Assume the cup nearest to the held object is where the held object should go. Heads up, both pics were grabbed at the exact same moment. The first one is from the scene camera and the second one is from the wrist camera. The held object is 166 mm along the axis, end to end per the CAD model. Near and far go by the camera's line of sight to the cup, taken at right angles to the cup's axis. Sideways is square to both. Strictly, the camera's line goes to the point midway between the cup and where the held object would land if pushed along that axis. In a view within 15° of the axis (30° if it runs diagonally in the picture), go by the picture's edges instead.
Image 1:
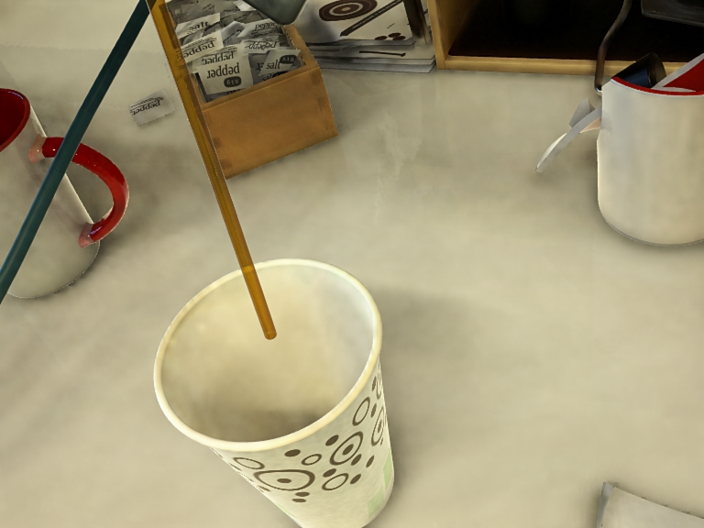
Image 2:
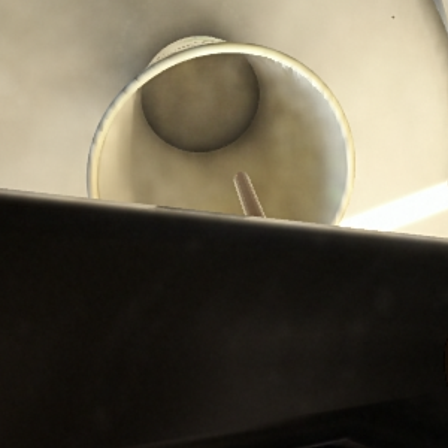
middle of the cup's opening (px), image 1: (265, 343)
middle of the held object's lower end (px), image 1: (271, 336)
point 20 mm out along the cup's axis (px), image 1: (249, 310)
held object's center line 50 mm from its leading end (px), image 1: (235, 232)
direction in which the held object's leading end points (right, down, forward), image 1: [0.17, 0.75, 0.64]
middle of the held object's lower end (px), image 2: (240, 178)
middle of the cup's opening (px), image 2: (226, 176)
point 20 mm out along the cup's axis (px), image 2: (233, 199)
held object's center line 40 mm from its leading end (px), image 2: (254, 213)
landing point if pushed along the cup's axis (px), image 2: (238, 172)
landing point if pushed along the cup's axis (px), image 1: (275, 345)
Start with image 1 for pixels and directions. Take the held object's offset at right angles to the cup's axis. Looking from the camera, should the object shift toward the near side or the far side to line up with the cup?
Far side
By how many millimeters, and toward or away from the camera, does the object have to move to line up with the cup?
3.2 mm away from the camera.
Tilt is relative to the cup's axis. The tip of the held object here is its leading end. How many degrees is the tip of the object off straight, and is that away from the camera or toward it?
5.1°, toward the camera
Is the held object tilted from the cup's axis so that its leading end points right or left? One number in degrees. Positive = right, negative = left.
-5.0
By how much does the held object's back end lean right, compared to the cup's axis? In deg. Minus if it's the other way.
5.0
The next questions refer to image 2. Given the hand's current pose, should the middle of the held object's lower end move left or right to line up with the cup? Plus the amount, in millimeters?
left, 4.4 mm
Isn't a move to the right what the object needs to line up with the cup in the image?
No
